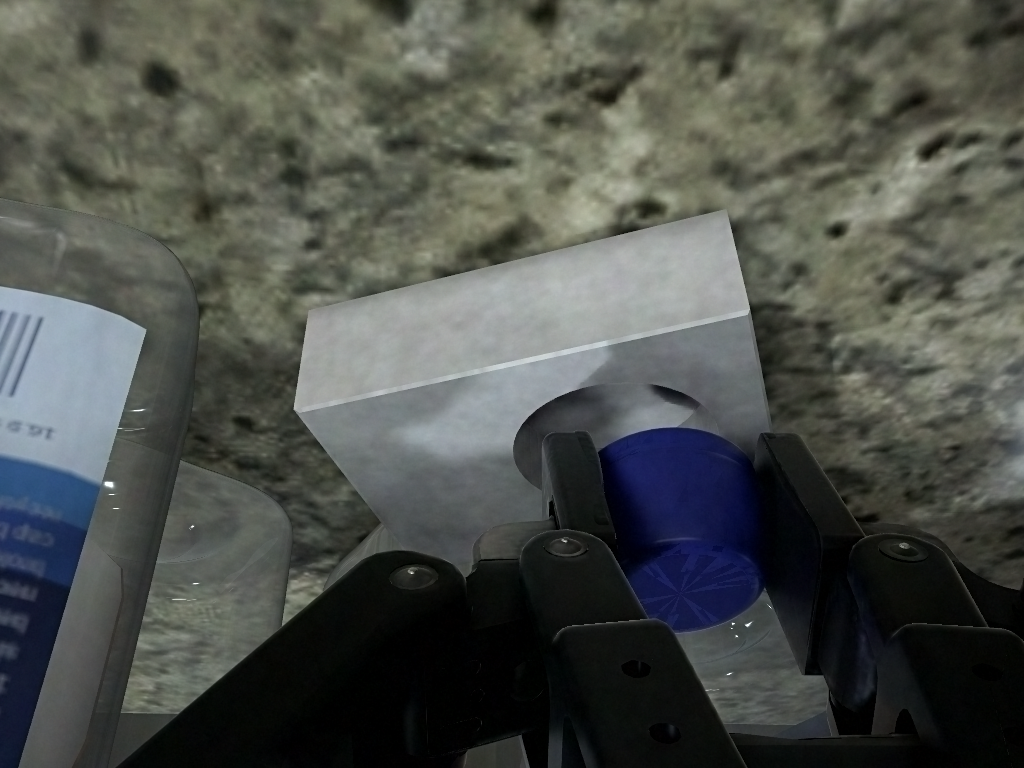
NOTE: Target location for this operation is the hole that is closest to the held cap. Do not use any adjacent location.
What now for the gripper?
Swing the held cap's back end 3.8° away from the viewer, pivoting on its leading end. Move the held cap 7.5 mm to the left. Then slide it straight in.
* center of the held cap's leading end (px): (663, 481)
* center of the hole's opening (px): (615, 448)
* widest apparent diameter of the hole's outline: 206 px
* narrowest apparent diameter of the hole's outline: 122 px
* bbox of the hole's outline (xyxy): [513, 382, 719, 504]
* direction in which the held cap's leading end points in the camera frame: [-0.01, -0.72, 0.69]
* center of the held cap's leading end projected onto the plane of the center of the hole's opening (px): (658, 441)
